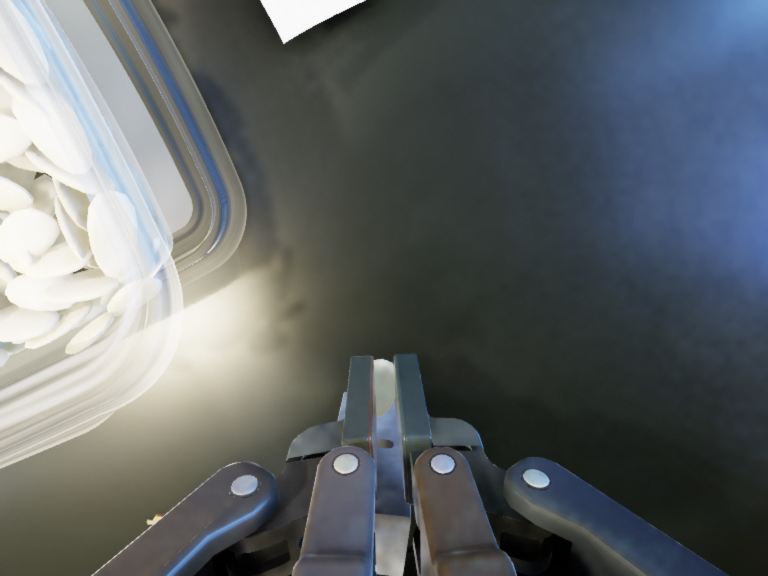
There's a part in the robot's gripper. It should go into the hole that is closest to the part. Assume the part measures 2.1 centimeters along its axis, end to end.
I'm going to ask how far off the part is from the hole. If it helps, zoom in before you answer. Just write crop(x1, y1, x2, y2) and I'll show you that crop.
crop(290, 330, 440, 480)
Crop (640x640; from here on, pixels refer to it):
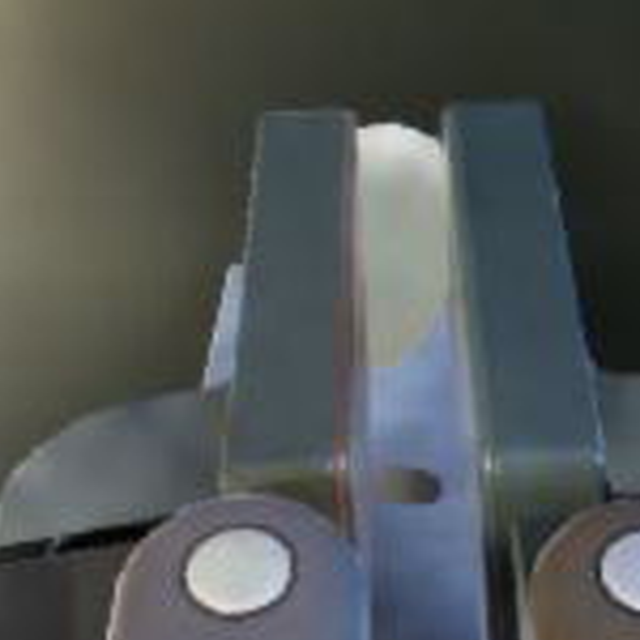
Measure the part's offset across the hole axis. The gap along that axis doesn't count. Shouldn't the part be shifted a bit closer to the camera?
Yes
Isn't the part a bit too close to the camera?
No
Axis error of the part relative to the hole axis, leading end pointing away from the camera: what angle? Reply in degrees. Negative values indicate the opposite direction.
5
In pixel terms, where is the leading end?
[364, 369]
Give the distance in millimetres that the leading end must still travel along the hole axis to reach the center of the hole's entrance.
8.9 mm
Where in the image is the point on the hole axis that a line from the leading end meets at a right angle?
[363, 375]
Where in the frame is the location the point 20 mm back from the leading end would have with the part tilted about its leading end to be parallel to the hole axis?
[392, 122]
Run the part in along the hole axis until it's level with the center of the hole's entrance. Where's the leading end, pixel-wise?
[353, 473]
